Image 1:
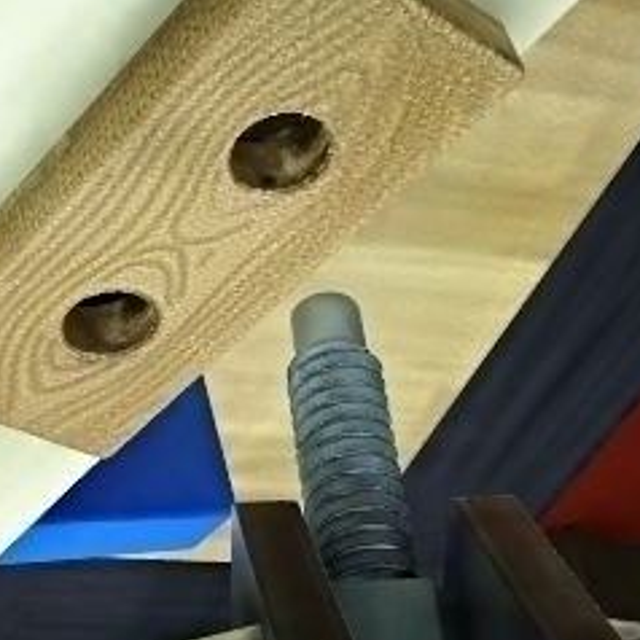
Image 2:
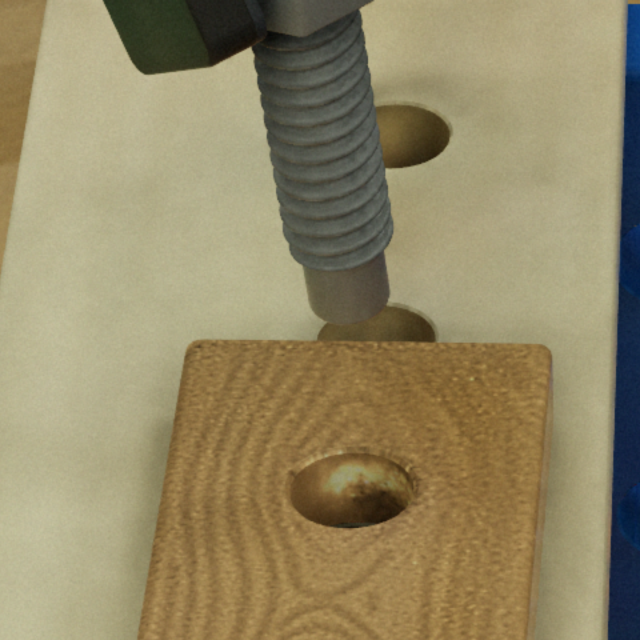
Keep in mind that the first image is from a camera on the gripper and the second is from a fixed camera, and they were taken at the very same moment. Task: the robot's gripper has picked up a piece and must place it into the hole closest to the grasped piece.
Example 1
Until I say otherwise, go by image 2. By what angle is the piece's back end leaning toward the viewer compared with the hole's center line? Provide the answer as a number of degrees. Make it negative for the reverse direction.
5
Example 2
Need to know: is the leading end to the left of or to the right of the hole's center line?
Right
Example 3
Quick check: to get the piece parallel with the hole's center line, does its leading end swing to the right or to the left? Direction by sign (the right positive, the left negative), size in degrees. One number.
-5
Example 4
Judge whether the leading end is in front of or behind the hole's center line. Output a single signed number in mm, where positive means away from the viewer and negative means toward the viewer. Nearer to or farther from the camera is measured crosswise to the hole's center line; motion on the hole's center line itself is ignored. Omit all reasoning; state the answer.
-2
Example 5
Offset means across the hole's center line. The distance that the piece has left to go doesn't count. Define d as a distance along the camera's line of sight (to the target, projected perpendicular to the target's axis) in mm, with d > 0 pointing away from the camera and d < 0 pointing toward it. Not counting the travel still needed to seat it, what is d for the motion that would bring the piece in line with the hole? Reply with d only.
2
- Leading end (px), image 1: x=324, y=312
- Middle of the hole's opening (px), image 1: x=280, y=154
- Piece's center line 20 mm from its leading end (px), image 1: x=345, y=447
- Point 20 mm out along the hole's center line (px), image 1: x=317, y=266
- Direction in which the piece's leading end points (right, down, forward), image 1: [-0.06, -0.82, 0.57]
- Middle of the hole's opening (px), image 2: x=351, y=486
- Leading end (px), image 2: x=350, y=300
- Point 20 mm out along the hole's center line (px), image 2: x=344, y=334
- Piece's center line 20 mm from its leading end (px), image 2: x=325, y=151
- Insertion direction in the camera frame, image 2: [0.07, 0.77, 0.63]
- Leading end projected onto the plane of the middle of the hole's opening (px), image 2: x=359, y=497
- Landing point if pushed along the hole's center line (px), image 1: x=277, y=166
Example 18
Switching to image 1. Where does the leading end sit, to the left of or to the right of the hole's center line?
Left
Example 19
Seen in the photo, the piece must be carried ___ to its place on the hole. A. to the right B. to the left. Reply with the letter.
A
